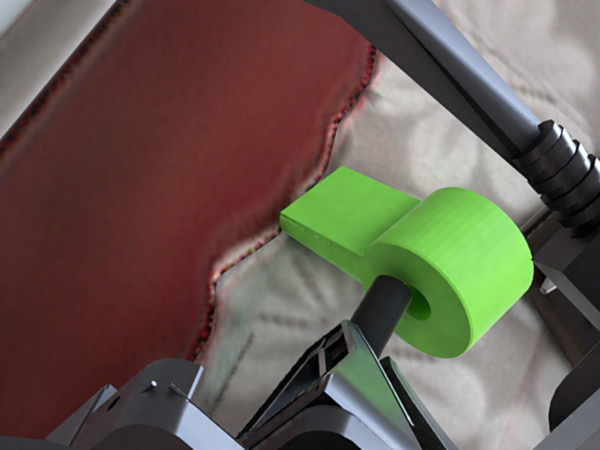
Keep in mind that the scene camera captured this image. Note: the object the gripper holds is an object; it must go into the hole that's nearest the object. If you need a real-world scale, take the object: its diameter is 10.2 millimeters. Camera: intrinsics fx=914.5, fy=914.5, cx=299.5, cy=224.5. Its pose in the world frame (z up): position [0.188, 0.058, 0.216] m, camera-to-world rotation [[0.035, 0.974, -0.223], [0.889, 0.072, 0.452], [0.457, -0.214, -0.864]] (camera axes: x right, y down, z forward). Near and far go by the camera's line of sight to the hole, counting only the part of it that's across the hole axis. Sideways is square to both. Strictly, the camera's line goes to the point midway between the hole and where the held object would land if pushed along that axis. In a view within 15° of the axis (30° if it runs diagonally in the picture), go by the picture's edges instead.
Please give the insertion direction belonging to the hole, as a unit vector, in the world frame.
[-0.61, 0.79, 0.00]
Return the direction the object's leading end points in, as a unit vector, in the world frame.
[-0.77, 0.63, -0.12]
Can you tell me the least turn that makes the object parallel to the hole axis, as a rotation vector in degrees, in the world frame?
[6, 4, -13]
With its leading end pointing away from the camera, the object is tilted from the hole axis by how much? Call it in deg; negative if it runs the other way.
3.3
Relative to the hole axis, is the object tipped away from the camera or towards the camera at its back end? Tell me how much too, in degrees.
3.3° towards
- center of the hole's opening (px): (413, 302)
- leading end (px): (392, 289)
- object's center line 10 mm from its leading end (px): (374, 320)
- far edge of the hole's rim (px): (403, 309)
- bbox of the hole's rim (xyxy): [395, 283, 431, 320]
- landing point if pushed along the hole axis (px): (400, 283)
